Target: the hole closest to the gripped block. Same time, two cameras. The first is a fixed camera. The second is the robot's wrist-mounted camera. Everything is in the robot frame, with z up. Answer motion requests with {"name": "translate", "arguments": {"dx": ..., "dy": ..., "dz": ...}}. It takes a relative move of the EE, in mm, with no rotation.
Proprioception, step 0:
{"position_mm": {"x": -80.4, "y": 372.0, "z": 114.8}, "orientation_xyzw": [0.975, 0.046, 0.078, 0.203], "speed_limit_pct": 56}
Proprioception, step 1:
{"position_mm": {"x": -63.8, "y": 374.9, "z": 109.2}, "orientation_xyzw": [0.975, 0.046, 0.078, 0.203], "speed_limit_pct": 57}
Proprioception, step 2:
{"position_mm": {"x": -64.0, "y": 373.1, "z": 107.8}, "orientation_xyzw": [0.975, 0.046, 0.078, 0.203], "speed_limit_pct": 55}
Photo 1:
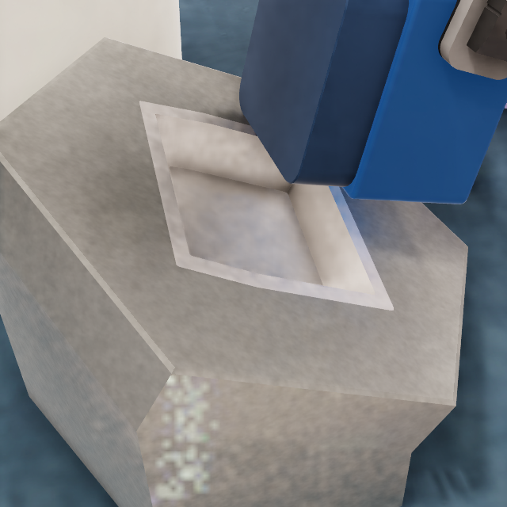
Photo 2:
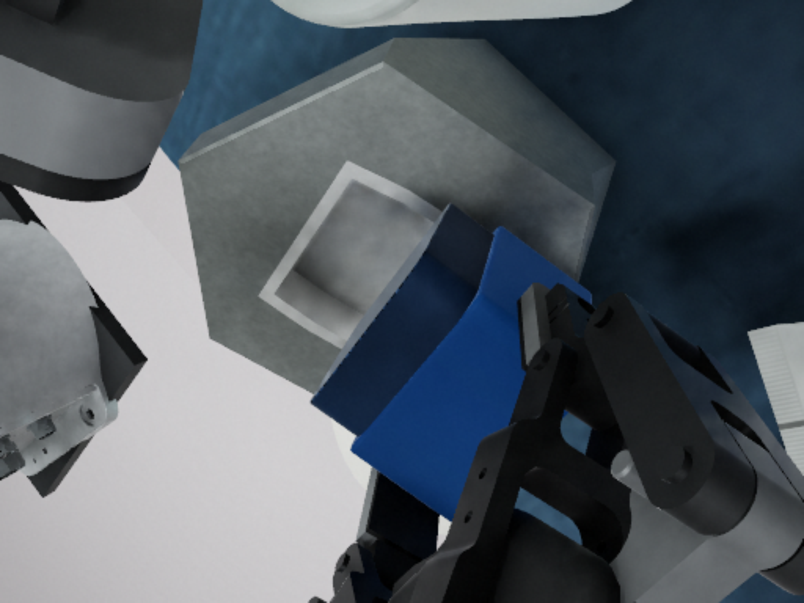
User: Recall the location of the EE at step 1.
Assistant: {"x": -63.8, "y": 374.9, "z": 109.2}
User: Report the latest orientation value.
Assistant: [0.975, 0.046, 0.078, 0.203]
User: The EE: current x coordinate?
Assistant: -64.0 mm
